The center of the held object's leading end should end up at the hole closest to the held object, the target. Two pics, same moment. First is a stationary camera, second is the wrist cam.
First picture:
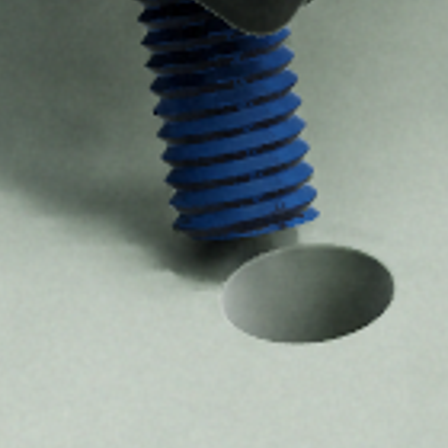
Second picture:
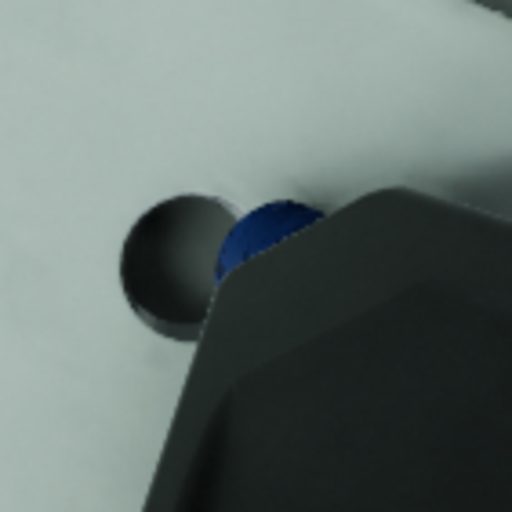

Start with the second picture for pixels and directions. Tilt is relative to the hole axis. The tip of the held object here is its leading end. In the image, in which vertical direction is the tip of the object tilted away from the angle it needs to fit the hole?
Up

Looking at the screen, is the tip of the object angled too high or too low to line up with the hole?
Too high

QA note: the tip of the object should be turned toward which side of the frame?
Right

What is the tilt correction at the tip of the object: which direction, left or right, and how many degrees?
Right, 22°

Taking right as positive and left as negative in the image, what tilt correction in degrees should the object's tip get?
22°

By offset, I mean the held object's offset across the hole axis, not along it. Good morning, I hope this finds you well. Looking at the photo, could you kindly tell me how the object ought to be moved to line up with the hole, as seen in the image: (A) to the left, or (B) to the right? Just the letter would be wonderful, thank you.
A
